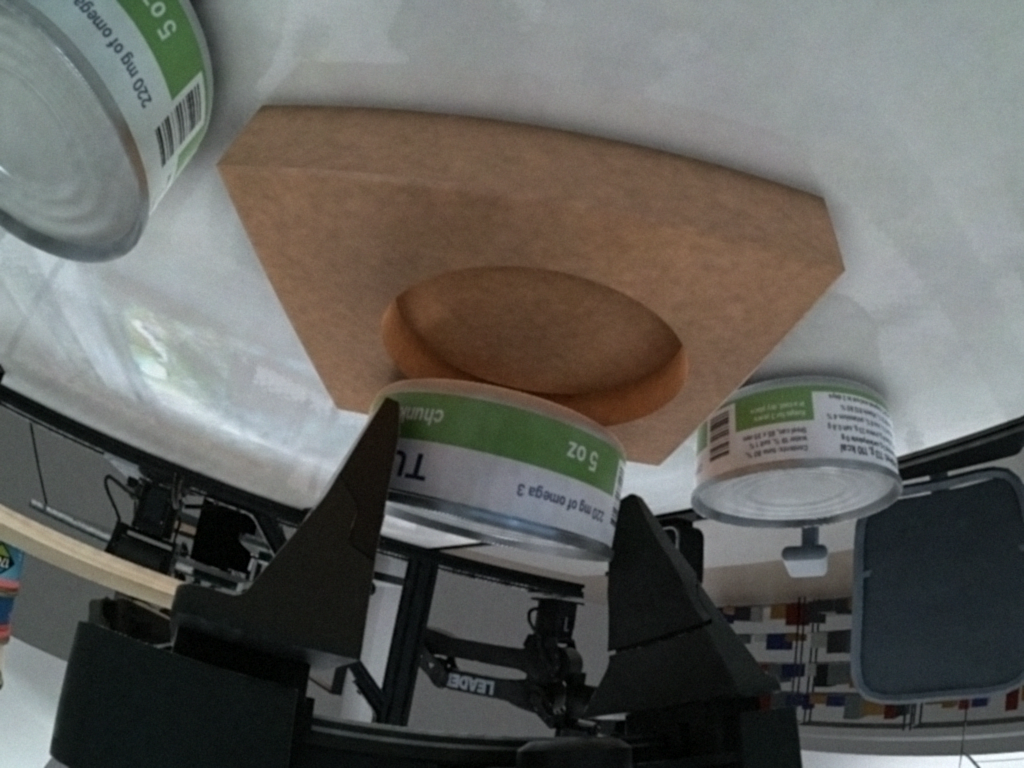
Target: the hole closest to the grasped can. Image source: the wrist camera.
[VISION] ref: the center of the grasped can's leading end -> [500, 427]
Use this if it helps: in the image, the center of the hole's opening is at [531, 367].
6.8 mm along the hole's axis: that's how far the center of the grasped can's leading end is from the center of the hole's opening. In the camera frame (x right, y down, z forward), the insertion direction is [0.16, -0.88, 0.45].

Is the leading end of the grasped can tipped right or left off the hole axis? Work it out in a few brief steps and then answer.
Leading end at [500, 427]
30 mm back along its center line: [478, 517]
If it were straight, that would be at [484, 517]
The difference has a component of 5.5 px left
At about 3.25 px/mm, that's 5.5 / 3.25 = 1.7 mm
Its back end leans asin(1.7 / 30) = 3° that way, so its leading end points right
Final answer: Right
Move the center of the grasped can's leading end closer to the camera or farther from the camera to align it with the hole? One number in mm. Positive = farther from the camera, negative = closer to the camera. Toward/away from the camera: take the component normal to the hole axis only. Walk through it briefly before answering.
Leading end at [500, 427], hole at [531, 367]
Gap along the axis ≈ 6.8 mm
Pushed straight in, it lands at [504, 409]
Its miss has a component of 45.7 px farther from the camera
Scale that way ≈ 1.46 px/mm
Offset = 45.7 / 1.46 = 31.3 mm
Final answer: -31.3
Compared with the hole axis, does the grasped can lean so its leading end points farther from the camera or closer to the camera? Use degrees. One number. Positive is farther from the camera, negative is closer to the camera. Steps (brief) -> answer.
If it were straight, the grasped can would be seen about 68° from end-on
It's seen about 75° from end-on
Its back end leans 75 - 68 = 7° farther from the camera, so its leading end points closer to the camera
Final answer: -7
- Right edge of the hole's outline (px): [678, 393]
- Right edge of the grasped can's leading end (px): [620, 455]
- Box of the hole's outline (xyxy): [381, 265, 687, 428]
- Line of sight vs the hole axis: 61°
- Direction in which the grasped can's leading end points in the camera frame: [0.22, -0.91, 0.35]
